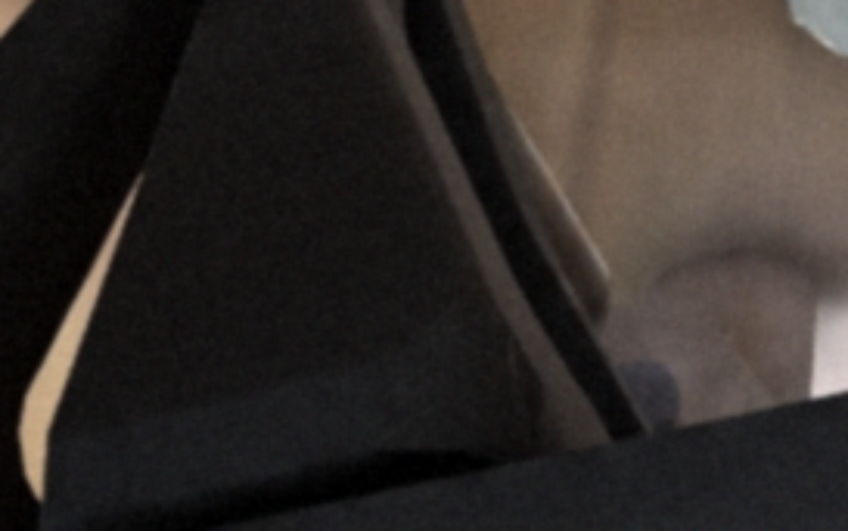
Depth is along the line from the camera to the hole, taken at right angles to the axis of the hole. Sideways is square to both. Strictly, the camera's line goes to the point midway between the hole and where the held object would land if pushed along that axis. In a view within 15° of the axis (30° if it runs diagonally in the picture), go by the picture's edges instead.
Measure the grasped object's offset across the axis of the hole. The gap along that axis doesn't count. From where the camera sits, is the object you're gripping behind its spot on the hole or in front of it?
In front

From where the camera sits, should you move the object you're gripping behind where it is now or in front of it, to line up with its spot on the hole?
Behind

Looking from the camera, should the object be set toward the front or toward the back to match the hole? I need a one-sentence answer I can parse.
It should be set toward the back.

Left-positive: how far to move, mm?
2 mm
